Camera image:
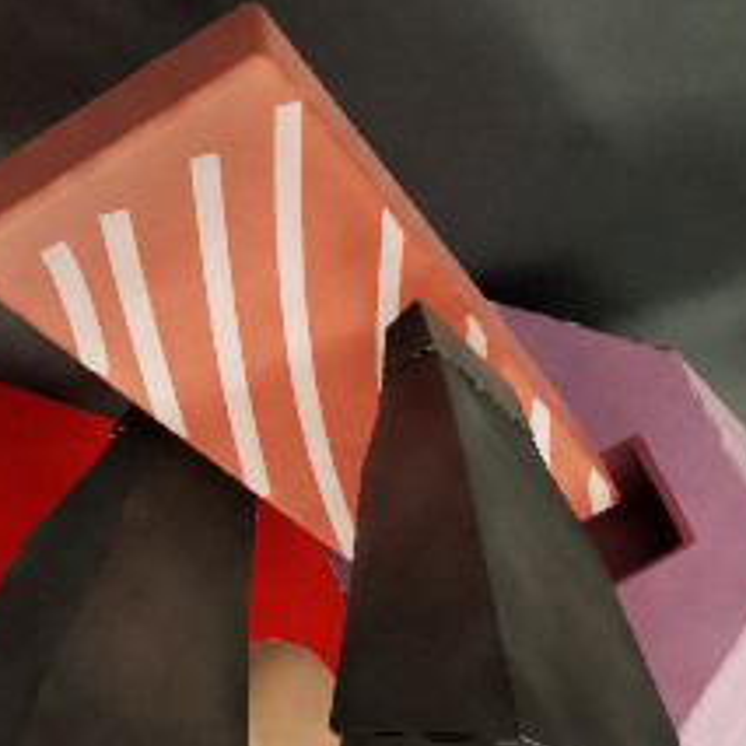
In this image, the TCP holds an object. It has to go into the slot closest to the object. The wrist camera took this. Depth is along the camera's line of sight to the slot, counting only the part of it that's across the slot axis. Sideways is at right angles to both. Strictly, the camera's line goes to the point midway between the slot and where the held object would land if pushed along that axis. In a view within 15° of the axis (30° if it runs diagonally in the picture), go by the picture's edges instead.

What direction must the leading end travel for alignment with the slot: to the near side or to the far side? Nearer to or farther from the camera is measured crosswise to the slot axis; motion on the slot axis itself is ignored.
near side
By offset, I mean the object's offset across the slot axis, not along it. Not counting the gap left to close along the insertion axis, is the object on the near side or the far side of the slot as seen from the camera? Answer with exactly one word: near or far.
far
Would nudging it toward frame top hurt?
Yes
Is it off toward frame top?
Yes
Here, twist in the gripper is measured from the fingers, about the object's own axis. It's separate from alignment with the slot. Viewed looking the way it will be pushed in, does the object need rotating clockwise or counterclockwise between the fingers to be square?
clockwise
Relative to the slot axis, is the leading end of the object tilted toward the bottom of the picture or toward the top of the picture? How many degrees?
down, 6.9 degrees
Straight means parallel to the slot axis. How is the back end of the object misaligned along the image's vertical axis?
Tilted up
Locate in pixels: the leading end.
(501, 521)
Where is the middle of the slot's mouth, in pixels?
(540, 556)
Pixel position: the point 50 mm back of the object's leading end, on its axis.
(292, 317)
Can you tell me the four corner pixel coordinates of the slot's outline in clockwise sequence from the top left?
(407, 569), (631, 441), (685, 543), (451, 669)
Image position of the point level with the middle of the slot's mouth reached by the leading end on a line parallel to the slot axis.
(505, 524)
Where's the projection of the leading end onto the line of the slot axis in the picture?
(535, 554)
